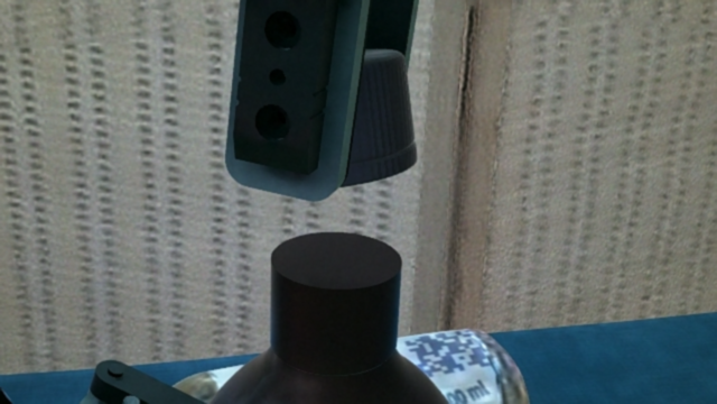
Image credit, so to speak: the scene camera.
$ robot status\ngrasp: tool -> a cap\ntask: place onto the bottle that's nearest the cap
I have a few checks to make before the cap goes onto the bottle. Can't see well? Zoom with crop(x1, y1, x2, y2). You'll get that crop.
crop(190, 70, 460, 340)
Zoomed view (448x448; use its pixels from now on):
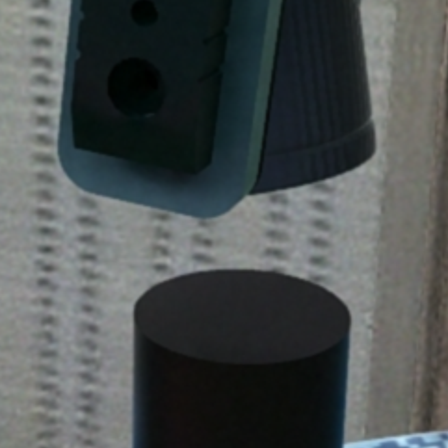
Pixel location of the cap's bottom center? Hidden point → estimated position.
(244, 168)
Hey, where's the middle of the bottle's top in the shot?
(242, 312)
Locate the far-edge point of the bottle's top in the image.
(244, 267)
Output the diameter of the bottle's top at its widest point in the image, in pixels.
217
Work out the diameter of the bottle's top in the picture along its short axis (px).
96
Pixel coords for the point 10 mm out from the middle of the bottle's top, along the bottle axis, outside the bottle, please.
(246, 241)
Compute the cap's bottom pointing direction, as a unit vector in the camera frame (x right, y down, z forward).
[0.11, 0.96, 0.25]
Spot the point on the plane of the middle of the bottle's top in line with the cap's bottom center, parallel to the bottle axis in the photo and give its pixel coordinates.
(237, 312)
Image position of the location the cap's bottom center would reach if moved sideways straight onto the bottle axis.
(250, 168)
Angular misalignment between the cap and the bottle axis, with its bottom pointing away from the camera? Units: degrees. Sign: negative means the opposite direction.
-8.0
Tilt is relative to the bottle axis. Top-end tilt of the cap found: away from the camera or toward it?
The top end is tilted 8.0° away from the camera.
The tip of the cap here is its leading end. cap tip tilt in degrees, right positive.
9.4
